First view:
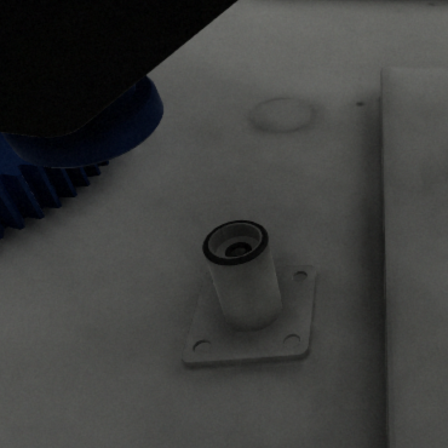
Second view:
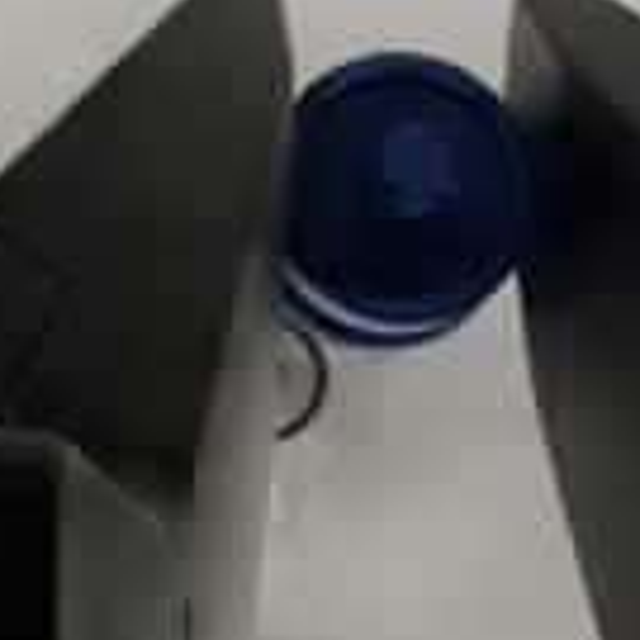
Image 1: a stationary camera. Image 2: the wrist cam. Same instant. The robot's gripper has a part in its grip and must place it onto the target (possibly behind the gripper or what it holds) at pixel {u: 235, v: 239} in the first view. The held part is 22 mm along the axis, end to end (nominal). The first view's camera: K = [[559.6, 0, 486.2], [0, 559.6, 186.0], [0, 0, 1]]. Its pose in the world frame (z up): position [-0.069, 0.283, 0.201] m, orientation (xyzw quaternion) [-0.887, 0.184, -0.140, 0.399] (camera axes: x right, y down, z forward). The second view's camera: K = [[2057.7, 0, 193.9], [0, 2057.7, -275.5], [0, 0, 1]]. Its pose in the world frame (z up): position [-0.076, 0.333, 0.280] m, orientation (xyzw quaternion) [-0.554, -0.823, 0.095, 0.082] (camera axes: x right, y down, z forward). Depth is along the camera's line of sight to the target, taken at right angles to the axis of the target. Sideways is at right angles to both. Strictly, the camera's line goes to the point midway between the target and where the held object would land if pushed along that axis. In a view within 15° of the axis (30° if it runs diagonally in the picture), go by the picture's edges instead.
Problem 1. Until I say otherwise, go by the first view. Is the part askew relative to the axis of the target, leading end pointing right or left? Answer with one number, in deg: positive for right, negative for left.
+5.4

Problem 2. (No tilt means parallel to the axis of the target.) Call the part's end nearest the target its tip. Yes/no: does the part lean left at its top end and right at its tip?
yes

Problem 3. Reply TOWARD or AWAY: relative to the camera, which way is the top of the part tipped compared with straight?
TOWARD

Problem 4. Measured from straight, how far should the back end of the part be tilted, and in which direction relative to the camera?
2.1°, away from the camera
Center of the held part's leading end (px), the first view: (93, 125)
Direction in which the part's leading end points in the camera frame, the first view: [-0.04, 0.71, 0.71]
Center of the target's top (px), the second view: (261, 376)
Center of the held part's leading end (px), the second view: (373, 220)
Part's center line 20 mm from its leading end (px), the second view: (416, 170)
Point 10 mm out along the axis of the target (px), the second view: (272, 386)
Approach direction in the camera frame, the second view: [-0.03, 0.25, 0.97]
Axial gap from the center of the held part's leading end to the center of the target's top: 20 mm
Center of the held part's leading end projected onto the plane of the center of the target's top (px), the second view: (338, 225)
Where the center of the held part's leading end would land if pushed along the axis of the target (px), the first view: (147, 254)
